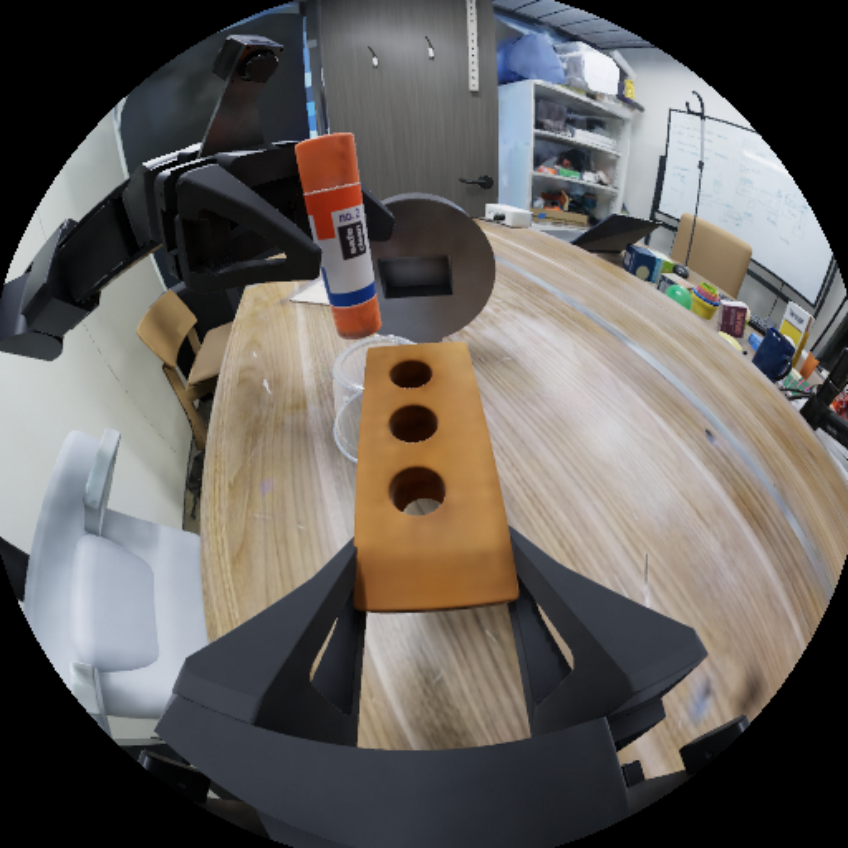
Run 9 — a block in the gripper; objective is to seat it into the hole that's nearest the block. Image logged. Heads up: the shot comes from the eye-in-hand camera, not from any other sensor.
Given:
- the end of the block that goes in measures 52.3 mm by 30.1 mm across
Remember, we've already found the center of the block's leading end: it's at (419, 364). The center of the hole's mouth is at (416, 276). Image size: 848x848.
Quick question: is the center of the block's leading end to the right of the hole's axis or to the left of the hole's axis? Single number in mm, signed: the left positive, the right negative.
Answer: 0

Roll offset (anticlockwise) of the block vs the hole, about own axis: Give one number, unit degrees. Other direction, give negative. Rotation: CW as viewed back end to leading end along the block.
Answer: -1

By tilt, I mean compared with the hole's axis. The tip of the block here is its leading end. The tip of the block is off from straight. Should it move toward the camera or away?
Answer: away

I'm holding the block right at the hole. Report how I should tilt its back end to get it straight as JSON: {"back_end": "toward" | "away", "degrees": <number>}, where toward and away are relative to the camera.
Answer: {"back_end": "toward", "degrees": 4}

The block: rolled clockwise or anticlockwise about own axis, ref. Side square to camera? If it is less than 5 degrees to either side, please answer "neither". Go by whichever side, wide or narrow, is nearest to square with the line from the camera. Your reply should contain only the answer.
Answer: neither

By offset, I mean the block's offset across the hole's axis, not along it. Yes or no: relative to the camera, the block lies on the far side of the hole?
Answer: Yes
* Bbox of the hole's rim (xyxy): [376, 254, 453, 299]
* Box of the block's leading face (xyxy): [367, 340, 470, 387]
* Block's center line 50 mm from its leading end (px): (425, 443)
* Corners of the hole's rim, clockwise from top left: (376, 259), (453, 254), (453, 295), (381, 299)
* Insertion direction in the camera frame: [-0.03, -0.75, 0.66]
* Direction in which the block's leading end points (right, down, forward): [-0.05, -0.80, 0.60]
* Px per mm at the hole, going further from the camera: 1.2
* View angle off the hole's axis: 21 degrees
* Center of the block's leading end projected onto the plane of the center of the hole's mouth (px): (416, 292)
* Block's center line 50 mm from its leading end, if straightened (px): (422, 438)
